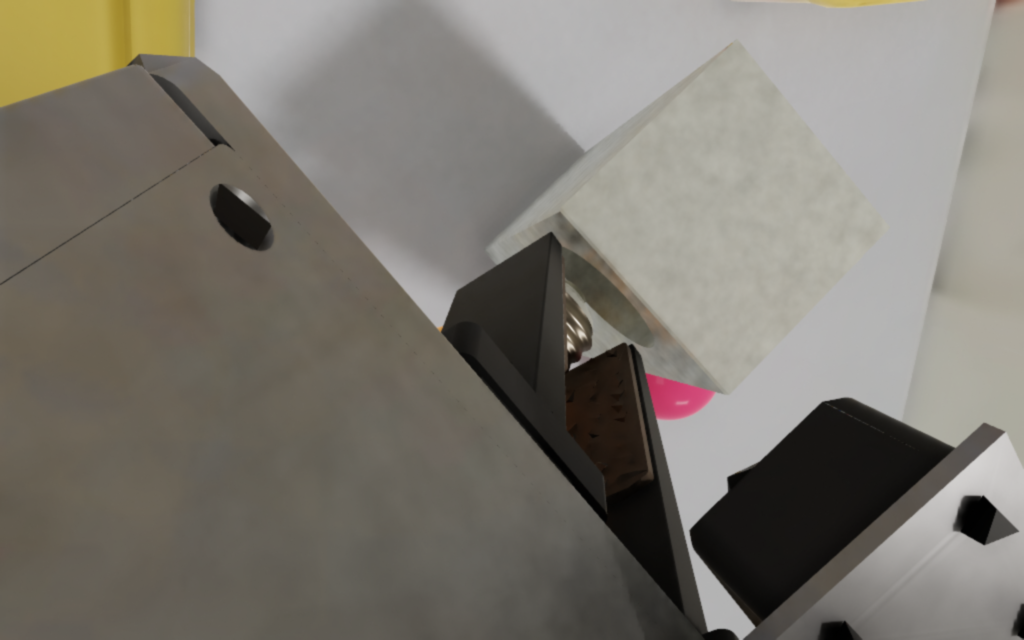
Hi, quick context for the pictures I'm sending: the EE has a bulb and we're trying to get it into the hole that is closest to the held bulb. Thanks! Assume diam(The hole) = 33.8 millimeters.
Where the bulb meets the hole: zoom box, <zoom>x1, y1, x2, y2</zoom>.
<zoom>490, 150, 720, 380</zoom>
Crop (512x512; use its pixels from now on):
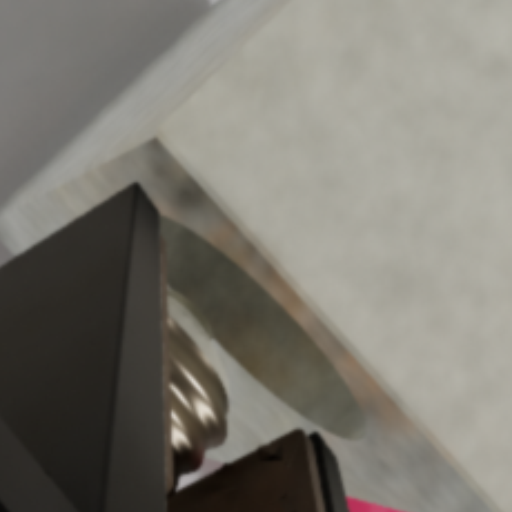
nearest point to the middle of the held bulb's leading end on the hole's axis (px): (228, 347)
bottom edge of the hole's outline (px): (359, 440)
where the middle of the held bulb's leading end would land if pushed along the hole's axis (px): (212, 290)
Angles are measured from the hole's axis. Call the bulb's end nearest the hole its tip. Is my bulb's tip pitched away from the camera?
Yes.
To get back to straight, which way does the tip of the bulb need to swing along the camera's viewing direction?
Toward the camera
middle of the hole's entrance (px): (248, 328)
